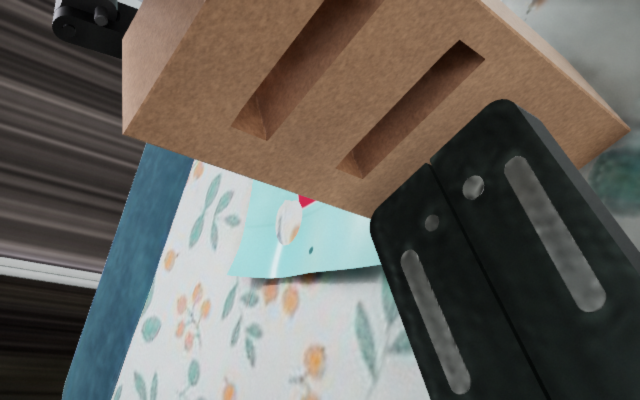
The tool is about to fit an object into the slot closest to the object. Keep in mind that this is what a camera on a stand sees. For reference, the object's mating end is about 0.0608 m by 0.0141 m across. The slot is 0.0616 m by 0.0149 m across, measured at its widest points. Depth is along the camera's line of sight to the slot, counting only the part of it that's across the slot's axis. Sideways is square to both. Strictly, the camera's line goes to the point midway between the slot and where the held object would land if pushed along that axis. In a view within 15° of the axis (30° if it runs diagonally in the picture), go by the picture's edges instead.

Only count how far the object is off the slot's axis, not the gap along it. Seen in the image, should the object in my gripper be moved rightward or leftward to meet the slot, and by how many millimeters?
Leftward, 3 mm
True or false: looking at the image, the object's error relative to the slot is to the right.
True
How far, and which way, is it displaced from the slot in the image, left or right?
3 mm right
